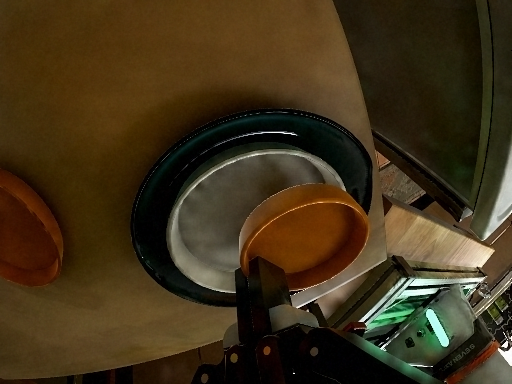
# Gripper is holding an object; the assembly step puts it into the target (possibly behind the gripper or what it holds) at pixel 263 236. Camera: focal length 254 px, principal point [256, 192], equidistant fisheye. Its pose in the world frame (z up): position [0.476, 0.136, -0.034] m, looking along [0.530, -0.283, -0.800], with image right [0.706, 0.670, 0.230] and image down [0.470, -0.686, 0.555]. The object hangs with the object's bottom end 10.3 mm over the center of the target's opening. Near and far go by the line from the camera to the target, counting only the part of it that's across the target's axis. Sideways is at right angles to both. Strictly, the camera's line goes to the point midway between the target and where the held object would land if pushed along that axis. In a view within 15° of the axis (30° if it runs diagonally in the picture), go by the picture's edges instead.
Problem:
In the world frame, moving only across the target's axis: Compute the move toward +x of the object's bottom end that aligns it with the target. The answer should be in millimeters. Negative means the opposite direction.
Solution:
-6
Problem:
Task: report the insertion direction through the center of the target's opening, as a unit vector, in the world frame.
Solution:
[0.00, 0.00, -1.00]
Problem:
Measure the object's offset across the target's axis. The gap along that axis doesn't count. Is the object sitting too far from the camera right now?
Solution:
No
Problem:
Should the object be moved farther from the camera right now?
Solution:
Yes
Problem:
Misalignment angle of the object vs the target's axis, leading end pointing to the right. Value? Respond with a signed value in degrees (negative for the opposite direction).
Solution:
4
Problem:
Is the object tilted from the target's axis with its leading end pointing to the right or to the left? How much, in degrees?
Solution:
4° right
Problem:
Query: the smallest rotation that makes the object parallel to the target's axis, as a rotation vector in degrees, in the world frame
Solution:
[-3, 2, 0]
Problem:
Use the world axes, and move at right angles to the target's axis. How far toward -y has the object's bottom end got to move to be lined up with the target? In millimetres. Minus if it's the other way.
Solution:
16
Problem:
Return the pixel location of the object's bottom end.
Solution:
[301, 234]
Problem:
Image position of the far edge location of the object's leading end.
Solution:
[312, 266]
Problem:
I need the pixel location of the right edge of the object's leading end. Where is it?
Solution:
[357, 210]
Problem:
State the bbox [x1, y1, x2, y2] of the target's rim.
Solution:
[172, 153, 344, 288]
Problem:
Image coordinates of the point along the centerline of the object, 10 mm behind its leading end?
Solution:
[307, 250]
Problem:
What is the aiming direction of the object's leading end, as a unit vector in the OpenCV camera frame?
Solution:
[-0.17, -0.57, 0.80]
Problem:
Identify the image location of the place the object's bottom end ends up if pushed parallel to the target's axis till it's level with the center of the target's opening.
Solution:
[293, 220]
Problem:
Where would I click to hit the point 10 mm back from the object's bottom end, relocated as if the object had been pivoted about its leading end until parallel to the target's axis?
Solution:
[309, 250]
